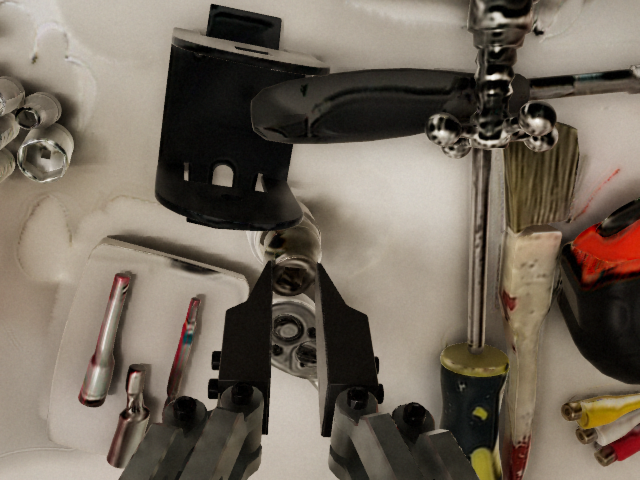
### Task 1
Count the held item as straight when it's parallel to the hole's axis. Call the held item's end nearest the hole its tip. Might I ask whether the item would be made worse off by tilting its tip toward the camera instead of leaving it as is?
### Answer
Yes

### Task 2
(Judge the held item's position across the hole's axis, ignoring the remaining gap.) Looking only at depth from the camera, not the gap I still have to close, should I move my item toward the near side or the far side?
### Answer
Toward the far side.

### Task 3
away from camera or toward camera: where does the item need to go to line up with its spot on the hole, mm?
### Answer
away from camera, 6.7 mm

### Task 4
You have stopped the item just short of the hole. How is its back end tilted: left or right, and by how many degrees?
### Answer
Left, 11°

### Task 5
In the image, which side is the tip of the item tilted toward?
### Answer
Right
